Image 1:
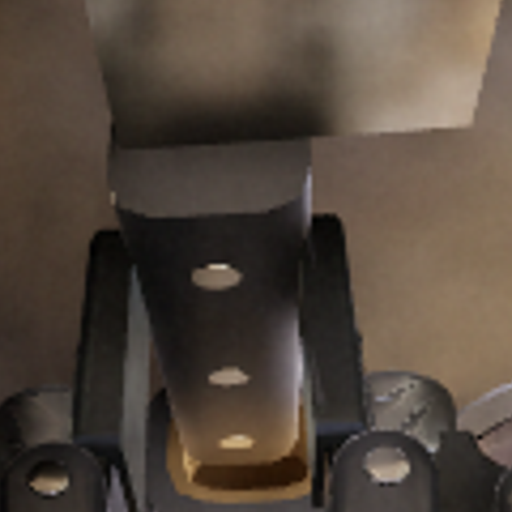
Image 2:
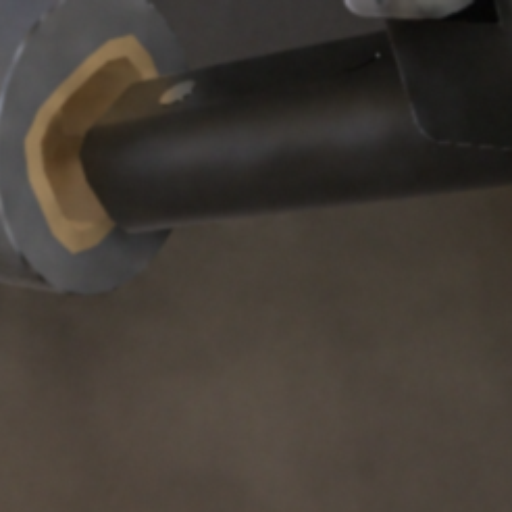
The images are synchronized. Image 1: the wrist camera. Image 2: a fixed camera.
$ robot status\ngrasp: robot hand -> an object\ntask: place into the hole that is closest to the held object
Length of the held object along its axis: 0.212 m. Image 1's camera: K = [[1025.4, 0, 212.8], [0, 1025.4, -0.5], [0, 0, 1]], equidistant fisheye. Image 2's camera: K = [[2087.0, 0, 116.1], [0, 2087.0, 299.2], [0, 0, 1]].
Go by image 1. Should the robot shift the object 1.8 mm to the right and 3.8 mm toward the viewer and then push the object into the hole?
Not yet. Tilt the object's tail end 14° away from the viewer, pivoting on its leading end. Then make that move, and slide it straight in.
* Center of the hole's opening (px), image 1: [248, 446]
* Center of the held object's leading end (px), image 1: [238, 422]
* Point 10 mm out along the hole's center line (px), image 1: [246, 423]
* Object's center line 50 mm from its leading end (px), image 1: [226, 341]
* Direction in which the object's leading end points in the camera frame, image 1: [0.06, 0.66, 0.75]
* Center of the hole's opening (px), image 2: [102, 142]
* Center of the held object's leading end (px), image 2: [136, 155]
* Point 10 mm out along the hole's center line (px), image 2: [146, 147]
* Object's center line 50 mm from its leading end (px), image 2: [352, 117]
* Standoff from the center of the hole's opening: 4.6 mm
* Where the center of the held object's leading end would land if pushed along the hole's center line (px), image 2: [115, 153]
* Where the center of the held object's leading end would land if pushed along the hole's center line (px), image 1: [239, 432]
